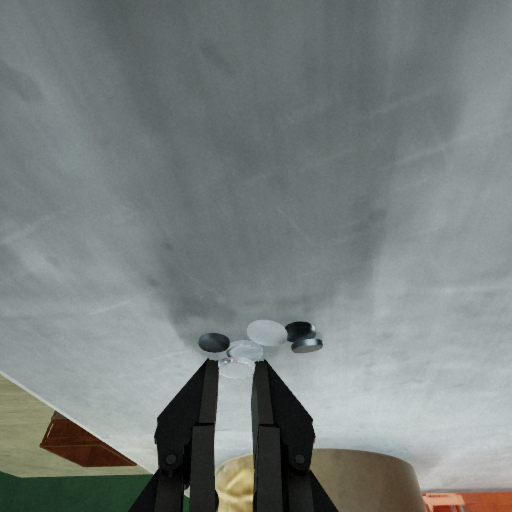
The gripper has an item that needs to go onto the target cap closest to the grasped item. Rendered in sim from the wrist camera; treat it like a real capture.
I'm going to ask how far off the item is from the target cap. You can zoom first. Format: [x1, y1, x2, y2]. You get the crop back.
[190, 320, 290, 420]
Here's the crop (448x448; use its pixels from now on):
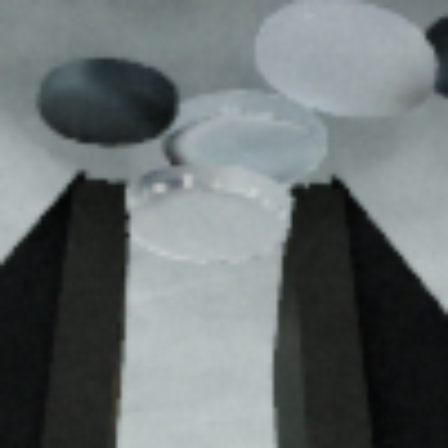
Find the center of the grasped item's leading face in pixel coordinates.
(209, 204)
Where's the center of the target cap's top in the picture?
(243, 153)
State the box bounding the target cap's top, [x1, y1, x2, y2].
[160, 112, 325, 192]
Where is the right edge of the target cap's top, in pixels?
(326, 157)
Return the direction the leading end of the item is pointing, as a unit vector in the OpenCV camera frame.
[0.03, -0.71, 0.70]
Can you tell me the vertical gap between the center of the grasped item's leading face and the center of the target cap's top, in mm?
7.3
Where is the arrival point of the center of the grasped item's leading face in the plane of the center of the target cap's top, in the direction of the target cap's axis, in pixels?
(212, 144)
